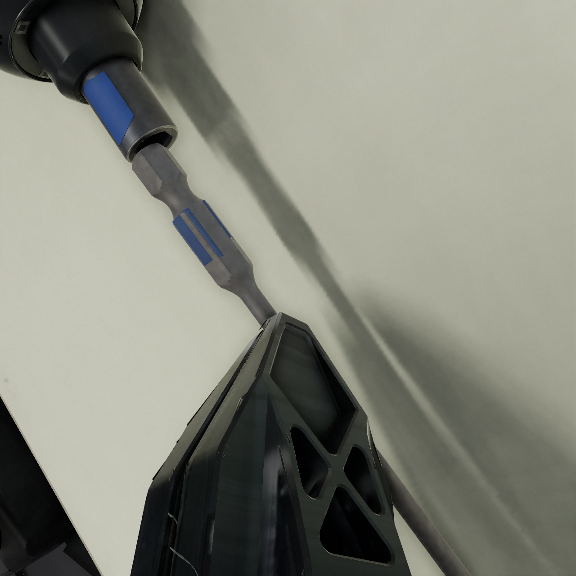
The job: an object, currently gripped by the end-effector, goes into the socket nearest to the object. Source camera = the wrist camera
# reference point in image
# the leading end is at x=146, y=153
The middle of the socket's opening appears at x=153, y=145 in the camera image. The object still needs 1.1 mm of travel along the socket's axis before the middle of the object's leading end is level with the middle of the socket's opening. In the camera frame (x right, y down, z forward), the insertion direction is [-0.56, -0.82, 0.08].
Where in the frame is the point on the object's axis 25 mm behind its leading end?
x=234, y=272
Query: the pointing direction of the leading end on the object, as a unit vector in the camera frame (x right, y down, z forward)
[-0.60, -0.80, 0.02]
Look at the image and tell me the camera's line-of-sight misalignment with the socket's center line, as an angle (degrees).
66
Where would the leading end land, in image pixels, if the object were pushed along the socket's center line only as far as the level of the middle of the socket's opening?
x=142, y=147
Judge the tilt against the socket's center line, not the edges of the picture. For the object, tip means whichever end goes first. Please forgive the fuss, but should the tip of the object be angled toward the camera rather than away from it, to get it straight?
No
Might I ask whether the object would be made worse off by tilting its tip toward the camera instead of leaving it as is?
Yes
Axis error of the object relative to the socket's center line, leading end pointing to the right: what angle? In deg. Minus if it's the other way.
-2
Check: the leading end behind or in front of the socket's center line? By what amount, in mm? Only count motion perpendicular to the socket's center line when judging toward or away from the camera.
1.6 mm in front
